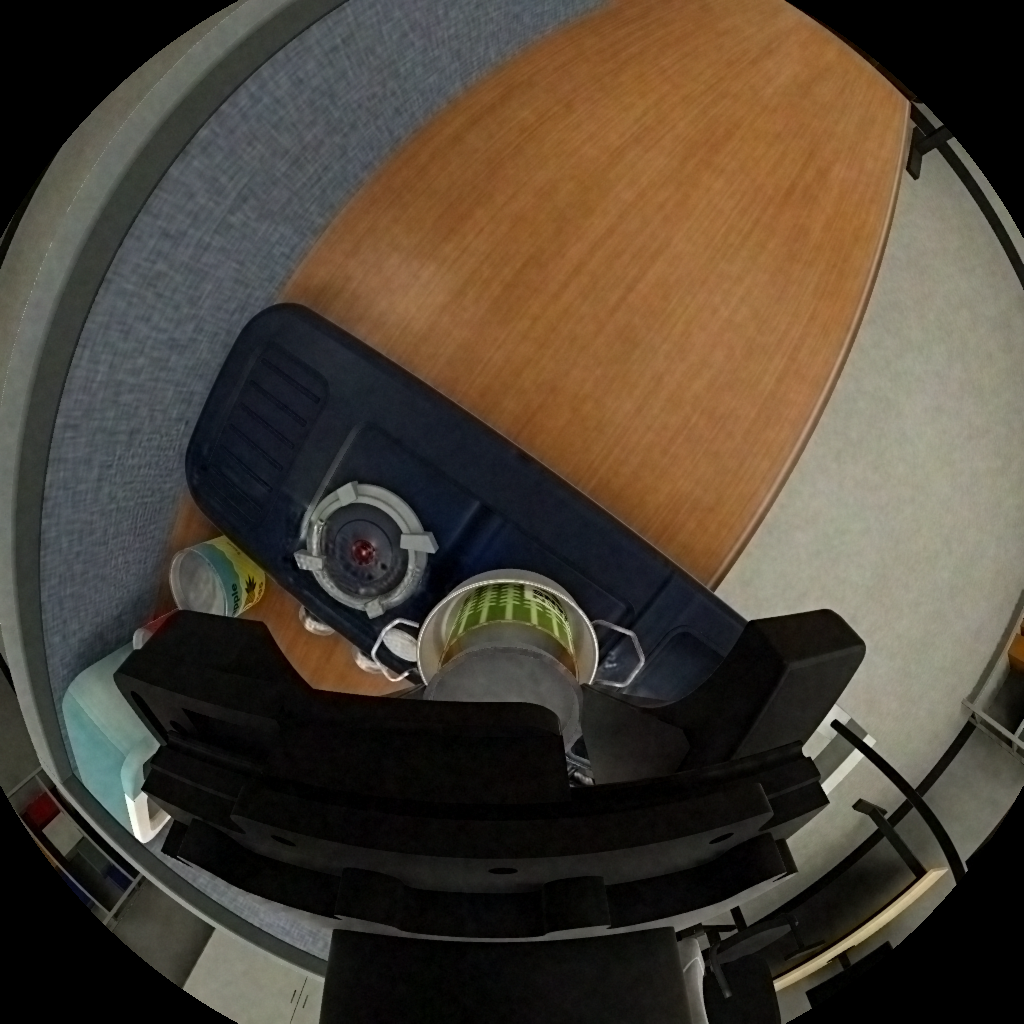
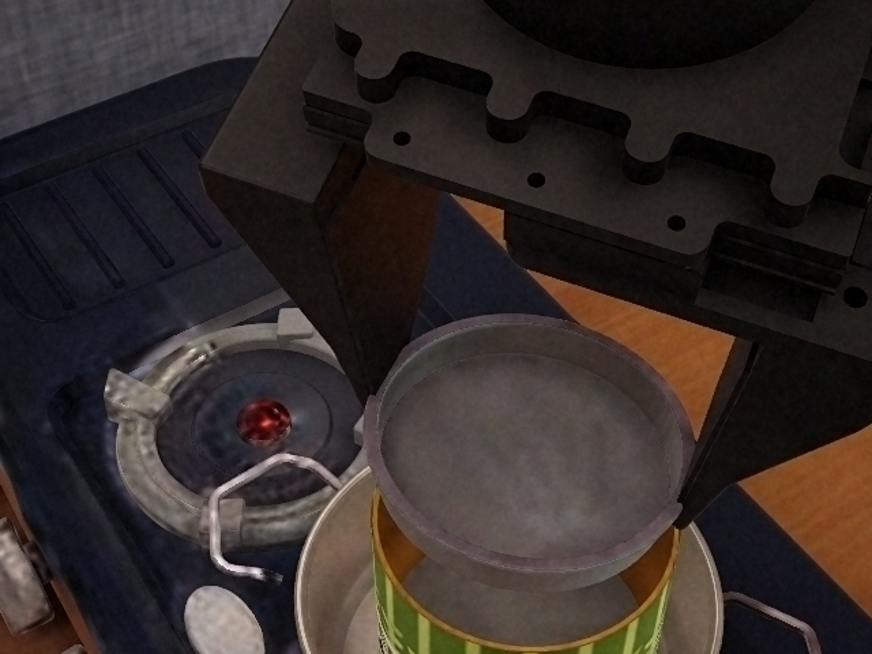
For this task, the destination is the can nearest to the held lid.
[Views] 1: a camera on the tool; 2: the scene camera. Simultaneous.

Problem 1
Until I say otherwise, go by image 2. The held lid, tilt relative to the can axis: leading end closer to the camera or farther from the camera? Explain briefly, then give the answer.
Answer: If it were straight, the held lid would be seen about 37° from end-on
It's seen about 40° from end-on
Its tail end leans 40 - 37 = 3° farther from the camera, so its leading end points closer to the camera
Answer: Closer
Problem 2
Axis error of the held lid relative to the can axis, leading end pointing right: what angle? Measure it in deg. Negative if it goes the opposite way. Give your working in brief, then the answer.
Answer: Leading end at (523, 467)
10 mm back along its center line: (530, 434)
If it were straight, that would be at (526, 435)
The difference has a component of 3.5 px right
At about 5.26 px/mm, that's 3.5 / 5.26 = 0.7 mm
Its tail end leans asin(0.7 / 10) = 4° that way, so its leading end points left
Answer: -4
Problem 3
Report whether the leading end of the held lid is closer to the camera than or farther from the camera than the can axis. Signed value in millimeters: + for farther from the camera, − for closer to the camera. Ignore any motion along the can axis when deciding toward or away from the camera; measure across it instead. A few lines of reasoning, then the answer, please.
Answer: Image 2: leading end at (523, 467), can at (525, 515)
Image 1: leading end at (503, 703), can at (507, 682)
Let g be the gap along the axis, d the offset away from image 2's camera, and s the offset to the right in image 2
s ≈ -1.1 mm
In image 2 it looks 9.3 mm out along the axis: 0.58 g + 0.82 d = 9.3
In image 1 it looks 9.0 mm out along the axis: 0.56 g - 0.79 d - 0.25 s = 9.0
Solving: g = 15.8 mm, d = 0.2 mm
Answer: 0.2
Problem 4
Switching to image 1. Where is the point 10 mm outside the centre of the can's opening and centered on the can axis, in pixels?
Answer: (506, 695)
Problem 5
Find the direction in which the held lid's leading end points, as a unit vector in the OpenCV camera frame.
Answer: [-0.03, -0.11, 0.99]
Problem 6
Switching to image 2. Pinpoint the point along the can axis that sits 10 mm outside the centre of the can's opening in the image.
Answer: (528, 486)
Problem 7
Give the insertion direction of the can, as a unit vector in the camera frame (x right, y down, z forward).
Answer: [-0.01, 0.68, 0.73]
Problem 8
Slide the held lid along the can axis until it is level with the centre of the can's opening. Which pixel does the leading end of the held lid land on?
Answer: (519, 513)
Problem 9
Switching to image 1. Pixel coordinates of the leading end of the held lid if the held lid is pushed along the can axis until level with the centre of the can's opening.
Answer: (505, 682)
